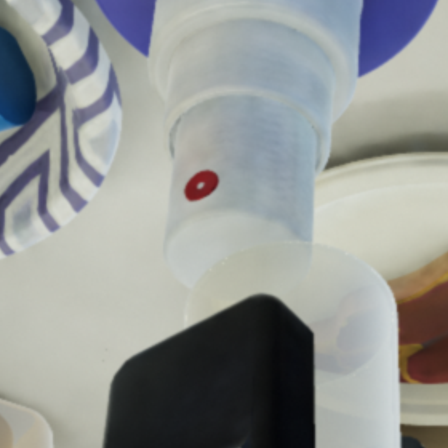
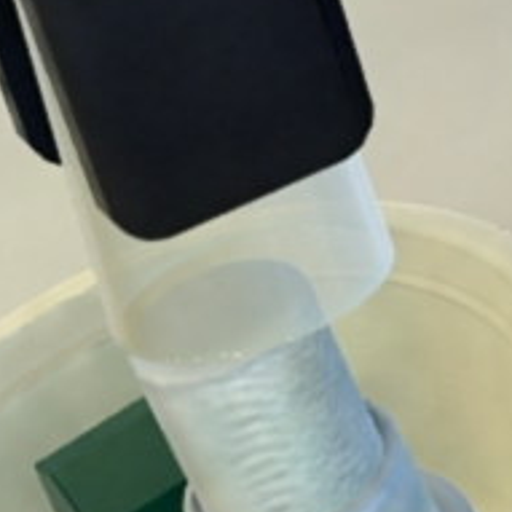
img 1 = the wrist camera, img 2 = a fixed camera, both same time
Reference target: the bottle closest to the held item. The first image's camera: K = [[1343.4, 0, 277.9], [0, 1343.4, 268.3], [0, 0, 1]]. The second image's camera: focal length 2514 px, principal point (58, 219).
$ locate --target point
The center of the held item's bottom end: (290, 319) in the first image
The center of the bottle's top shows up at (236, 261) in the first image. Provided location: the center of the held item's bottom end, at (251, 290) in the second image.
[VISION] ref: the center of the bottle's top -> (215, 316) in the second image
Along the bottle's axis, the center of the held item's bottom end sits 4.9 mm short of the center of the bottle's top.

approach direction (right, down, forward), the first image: [0.06, -0.79, 0.61]
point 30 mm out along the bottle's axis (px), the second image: (75, 33)
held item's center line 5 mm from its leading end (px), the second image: (235, 237)
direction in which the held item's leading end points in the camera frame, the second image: [0.31, 0.88, 0.35]
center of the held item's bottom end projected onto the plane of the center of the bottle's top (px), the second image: (273, 335)
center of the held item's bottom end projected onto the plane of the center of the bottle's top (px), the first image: (292, 285)
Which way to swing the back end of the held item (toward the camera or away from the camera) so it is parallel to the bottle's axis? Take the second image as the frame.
toward
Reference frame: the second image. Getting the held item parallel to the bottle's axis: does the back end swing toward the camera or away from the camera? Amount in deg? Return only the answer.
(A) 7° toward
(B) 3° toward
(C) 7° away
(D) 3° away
A
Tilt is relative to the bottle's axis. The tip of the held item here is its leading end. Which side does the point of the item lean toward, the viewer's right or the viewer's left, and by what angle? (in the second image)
The viewer's left, 7°
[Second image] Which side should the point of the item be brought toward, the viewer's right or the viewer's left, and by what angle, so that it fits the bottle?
The viewer's right, 7°
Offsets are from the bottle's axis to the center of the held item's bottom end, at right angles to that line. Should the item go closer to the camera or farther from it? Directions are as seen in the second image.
Farther
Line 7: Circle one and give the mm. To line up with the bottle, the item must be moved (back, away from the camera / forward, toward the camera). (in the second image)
Back, away from the camera, 6.8 mm
